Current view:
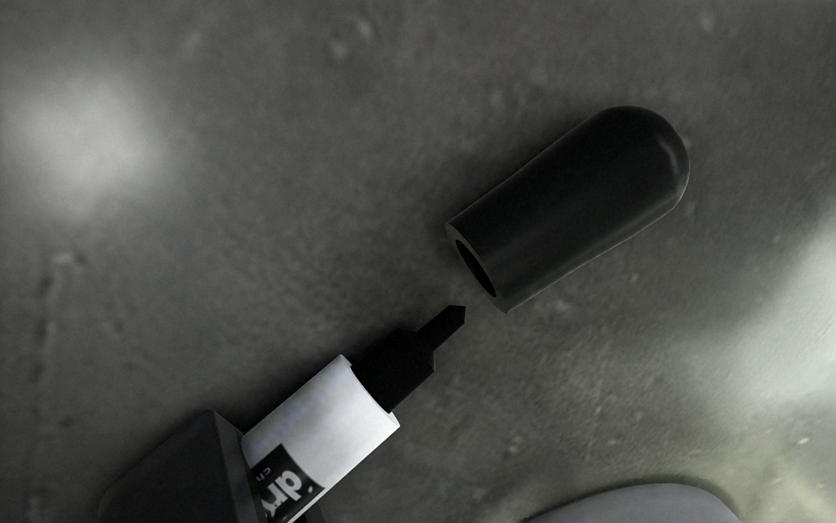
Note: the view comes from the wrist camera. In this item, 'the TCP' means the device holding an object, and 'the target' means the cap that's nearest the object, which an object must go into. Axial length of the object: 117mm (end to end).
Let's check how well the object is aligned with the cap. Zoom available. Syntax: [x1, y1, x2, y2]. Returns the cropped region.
[270, 160, 520, 410]
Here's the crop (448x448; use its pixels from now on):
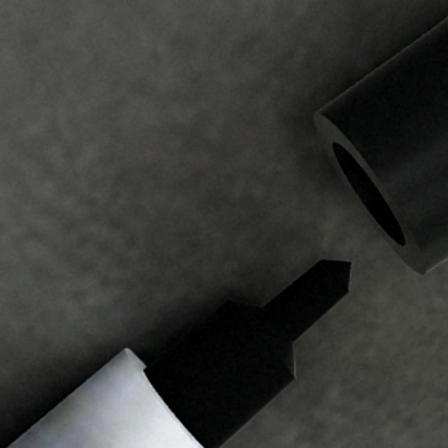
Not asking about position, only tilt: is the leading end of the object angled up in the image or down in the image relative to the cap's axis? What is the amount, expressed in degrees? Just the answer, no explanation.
Up, 6 degrees
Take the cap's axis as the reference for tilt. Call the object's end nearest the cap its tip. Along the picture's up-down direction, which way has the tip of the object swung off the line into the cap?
Upward
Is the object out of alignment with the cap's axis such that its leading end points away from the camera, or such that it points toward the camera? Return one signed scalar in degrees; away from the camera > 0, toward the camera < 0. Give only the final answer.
+2
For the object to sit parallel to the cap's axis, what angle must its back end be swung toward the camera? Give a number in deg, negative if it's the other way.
-2
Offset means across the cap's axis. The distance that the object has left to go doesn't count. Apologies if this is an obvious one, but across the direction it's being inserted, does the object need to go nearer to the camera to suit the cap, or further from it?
nearer
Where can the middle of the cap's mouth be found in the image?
[368, 193]
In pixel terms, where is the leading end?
[351, 261]
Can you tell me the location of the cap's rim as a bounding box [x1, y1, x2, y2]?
[332, 141, 405, 245]
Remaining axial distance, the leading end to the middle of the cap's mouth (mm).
3.4 mm
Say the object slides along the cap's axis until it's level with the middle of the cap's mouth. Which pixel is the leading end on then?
[380, 241]
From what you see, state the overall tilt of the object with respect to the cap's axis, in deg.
7 degrees
